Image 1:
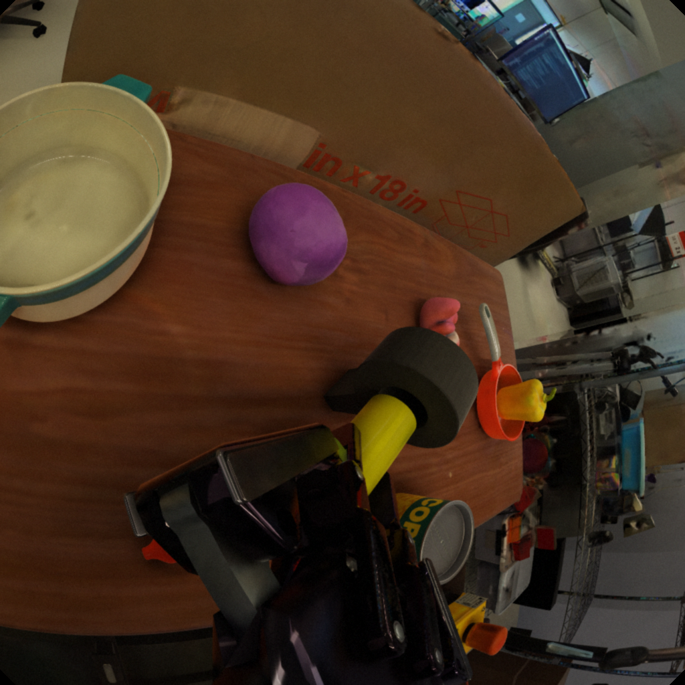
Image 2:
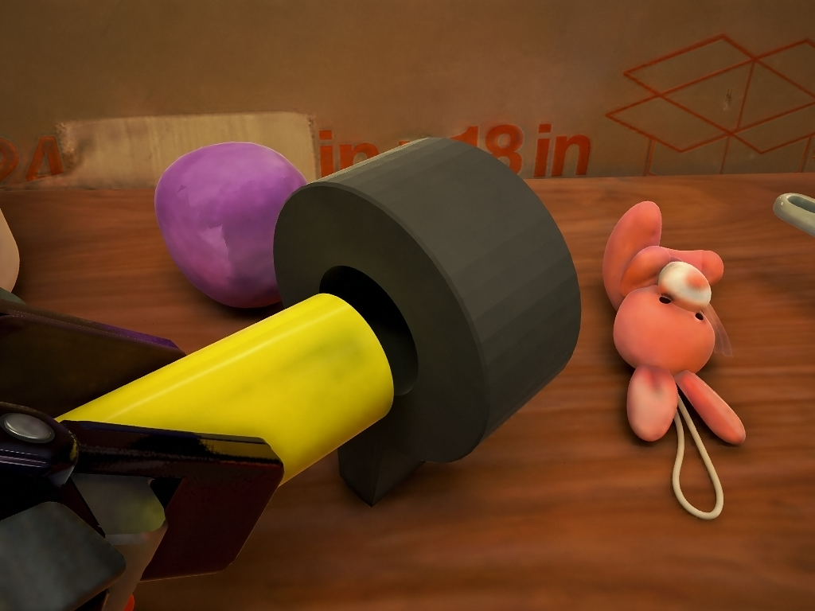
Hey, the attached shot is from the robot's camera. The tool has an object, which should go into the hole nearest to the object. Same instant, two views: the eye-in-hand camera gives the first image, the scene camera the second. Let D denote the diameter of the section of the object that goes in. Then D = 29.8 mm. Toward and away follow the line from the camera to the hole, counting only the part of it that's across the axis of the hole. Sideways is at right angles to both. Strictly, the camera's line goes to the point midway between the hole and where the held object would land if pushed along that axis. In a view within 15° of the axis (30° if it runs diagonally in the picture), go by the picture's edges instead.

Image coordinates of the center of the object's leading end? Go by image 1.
(392, 414)
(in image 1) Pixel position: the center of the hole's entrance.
(402, 408)
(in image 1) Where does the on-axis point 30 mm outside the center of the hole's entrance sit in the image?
(372, 448)
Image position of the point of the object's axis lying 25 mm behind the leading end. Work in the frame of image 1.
(367, 447)
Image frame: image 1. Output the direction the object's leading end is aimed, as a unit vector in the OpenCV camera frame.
[0.58, -0.52, 0.63]
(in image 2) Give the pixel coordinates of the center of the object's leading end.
(347, 356)
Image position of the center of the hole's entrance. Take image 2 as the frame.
(365, 332)
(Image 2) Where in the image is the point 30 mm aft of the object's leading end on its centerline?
(222, 426)
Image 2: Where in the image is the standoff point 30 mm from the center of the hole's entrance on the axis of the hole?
(247, 406)
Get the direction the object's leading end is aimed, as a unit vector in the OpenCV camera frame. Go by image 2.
[0.72, -0.39, 0.57]
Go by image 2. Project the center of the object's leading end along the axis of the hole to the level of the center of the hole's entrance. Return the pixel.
(365, 345)
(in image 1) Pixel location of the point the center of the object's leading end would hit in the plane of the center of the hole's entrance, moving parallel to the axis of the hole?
(397, 408)
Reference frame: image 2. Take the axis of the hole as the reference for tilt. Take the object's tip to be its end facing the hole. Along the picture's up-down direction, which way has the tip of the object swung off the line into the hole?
Downward
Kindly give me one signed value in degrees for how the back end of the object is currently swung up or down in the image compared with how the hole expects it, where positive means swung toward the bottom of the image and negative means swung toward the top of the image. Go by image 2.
-3°
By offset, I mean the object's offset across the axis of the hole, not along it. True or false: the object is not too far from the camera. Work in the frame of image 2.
False
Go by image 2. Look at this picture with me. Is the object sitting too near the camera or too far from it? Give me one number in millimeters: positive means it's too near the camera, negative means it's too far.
-3 mm
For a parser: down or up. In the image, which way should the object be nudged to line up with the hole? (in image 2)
up
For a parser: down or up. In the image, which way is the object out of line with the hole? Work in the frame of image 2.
down
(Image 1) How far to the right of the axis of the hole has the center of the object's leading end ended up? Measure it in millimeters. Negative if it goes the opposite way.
-2
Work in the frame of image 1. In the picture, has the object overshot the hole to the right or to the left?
It has overshot to the left.
